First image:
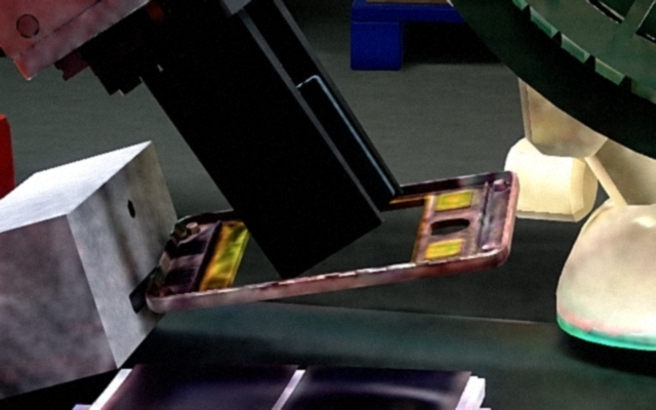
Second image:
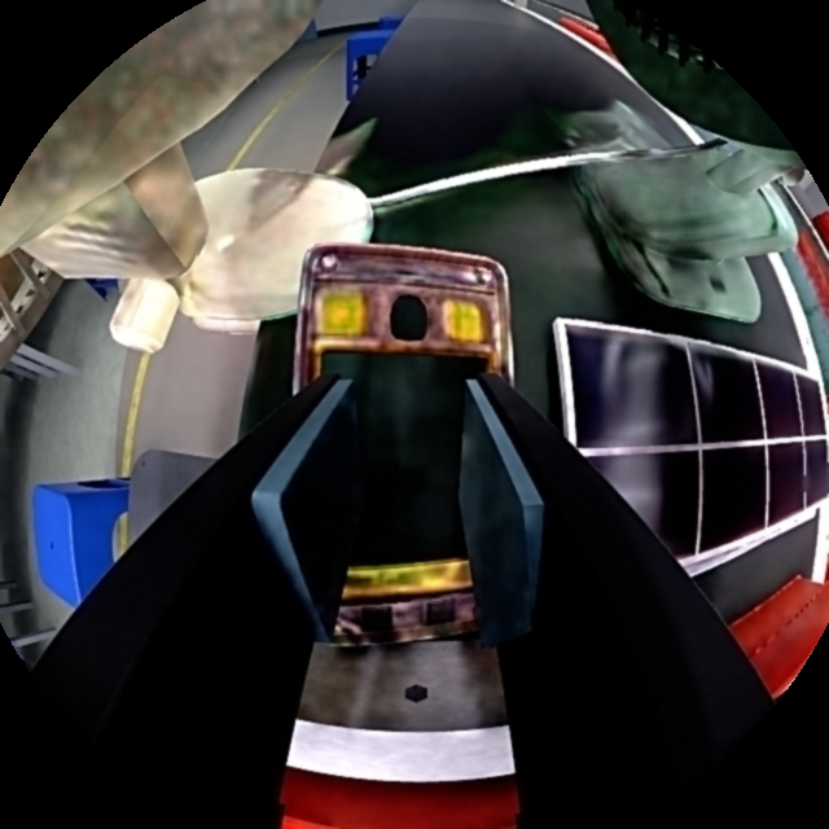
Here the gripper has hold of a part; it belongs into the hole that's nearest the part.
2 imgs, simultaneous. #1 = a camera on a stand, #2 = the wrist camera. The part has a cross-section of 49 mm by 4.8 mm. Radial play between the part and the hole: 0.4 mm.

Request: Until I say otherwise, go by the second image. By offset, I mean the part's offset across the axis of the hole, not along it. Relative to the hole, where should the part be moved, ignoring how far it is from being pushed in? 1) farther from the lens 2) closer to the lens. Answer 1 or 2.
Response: 1

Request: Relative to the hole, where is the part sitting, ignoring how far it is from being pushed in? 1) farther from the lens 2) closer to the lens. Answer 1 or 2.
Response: 2

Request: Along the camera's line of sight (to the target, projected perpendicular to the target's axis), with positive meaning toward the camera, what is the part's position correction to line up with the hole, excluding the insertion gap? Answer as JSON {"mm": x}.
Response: {"mm": -3.0}

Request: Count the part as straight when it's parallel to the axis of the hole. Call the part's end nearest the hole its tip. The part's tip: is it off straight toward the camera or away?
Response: Toward, by 6.9°.

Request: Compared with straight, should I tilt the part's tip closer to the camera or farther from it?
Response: Farther from the camera.

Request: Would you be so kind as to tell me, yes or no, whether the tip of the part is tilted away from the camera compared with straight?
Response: No

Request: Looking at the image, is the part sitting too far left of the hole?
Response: Yes

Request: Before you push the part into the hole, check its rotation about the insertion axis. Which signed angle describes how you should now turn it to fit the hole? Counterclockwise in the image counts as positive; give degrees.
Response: -13.1°

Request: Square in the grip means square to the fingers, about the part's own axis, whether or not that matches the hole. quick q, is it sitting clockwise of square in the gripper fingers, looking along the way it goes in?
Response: no

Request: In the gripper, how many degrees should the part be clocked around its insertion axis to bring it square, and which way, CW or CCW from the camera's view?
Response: 13.0° CW
